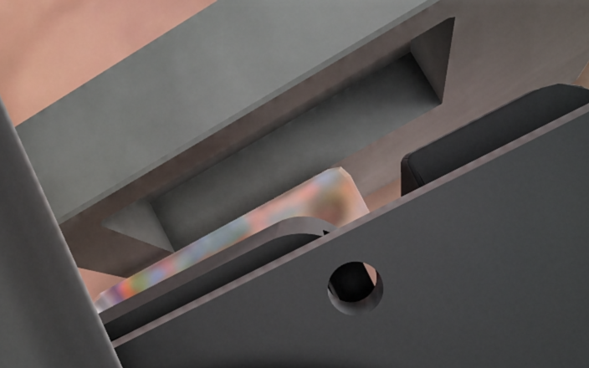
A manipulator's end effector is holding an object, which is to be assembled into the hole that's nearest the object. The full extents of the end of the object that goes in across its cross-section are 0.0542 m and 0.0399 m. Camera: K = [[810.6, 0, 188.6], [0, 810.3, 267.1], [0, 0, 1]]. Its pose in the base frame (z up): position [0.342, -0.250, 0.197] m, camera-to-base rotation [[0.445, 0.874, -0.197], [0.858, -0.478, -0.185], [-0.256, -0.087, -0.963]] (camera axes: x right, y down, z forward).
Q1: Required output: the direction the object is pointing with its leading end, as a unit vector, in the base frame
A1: [-1.00, 0.01, -0.07]
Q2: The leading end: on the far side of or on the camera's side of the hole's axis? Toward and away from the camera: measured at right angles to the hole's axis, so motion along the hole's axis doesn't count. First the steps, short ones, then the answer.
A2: Leading end at [233, 250], hole at [288, 156]
Gap along the axis ≈ 2.3 mm
Pushed straight in, it lands at [228, 240]
Its miss has a component of 44.2 px away from the camera
Scale that way ≈ 1.24 px/mm
Offset = 44.2 / 1.24 = 35.6 mm
Answer: far side
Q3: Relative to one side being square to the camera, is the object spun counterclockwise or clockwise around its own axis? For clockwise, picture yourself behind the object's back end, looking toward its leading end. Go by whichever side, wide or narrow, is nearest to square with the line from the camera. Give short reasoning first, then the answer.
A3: Across its leading end, its midline runs from [124, 309] to [348, 187]
Square to the camera, that would run from [119, 307] to [349, 191]
So it's rolled about 7° counterclockwise
Answer: counterclockwise
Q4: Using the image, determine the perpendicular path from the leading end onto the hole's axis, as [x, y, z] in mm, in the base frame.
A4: [0.0, 19.5, 34.1]
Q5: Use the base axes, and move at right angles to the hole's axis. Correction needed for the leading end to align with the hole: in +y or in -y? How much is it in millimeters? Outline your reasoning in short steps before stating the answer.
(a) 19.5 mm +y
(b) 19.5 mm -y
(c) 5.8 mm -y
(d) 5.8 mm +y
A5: Move right ≈ 16.7 mm, along [0.00, 1.00, -0.08]
Move away from the camera ≈ -35.6 mm, along [0.00, -0.08, -1.00]
y: 16.7 × 1.0 + -35.6 × -0.08 = 19.5 mm
Answer: a
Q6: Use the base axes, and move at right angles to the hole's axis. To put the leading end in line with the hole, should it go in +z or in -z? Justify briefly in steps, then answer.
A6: Move right ≈ 16.7 mm, along [0.00, 1.00, -0.08]
Move away from the camera ≈ -35.6 mm, along [0.00, -0.08, -1.00]
z: 16.7 × -0.08 + -35.6 × -1.0 = 34.3 mm
Answer: +z
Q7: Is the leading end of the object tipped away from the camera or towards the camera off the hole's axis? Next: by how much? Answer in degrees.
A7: 4° away
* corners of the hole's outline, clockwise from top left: [96, 223], [455, 13], [442, 103], [175, 253]
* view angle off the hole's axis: 75°
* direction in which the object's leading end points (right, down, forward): [-0.42, -0.87, 0.26]
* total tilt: 4°
